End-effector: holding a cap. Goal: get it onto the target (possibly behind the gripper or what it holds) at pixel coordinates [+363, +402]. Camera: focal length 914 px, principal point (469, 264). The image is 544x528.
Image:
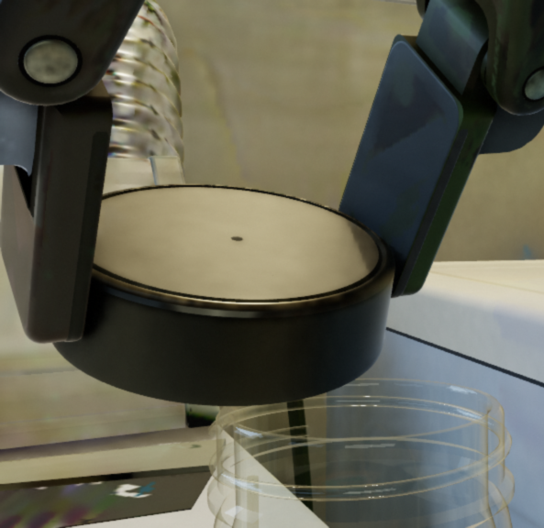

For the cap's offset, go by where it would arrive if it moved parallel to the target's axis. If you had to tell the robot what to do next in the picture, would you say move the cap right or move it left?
I'd say move it right.
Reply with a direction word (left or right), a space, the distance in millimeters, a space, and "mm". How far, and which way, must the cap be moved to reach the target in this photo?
right 22 mm
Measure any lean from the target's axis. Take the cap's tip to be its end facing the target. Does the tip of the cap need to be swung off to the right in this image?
Yes.
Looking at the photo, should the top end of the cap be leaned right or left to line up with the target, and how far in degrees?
Left, 6°
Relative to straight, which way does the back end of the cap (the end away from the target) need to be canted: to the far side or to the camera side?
Far side
